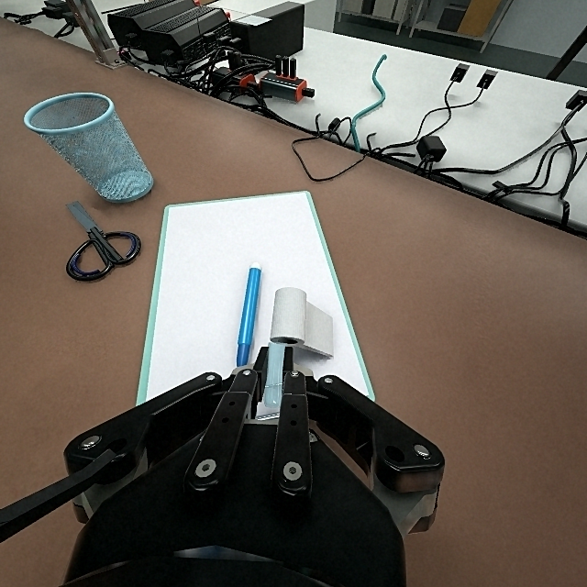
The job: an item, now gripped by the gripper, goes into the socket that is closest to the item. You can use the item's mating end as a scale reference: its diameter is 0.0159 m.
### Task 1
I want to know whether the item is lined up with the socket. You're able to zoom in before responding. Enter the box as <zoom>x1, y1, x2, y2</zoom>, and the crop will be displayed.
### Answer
<zoom>230, 320, 350, 440</zoom>
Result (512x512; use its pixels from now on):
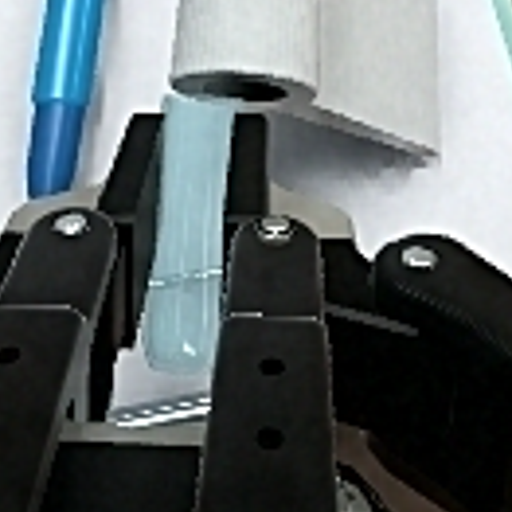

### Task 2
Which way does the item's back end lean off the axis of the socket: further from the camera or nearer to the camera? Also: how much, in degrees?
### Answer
Further, 8°

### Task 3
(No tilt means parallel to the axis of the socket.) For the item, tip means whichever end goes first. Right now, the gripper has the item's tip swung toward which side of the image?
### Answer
Left

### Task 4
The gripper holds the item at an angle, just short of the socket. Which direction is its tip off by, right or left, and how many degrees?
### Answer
Left, 2 degrees

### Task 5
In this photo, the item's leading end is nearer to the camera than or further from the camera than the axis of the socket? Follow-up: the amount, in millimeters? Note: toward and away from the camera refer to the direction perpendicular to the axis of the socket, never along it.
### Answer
Hard to tell from this view: probably between 2 mm nearer and 11 mm further. I'd look again from closer, or from another side.

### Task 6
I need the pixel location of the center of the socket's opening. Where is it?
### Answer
(243, 91)

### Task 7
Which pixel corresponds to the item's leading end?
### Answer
(204, 98)

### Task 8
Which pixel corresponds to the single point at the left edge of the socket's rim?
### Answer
(199, 87)

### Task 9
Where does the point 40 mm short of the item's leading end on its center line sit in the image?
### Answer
(188, 334)

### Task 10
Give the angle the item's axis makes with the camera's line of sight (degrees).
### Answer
85°

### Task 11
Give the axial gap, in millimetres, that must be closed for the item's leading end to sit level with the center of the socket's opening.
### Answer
2 mm

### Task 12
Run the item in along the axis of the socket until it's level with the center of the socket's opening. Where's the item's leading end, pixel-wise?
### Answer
(205, 88)

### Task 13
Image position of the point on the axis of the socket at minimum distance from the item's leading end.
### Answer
(242, 102)
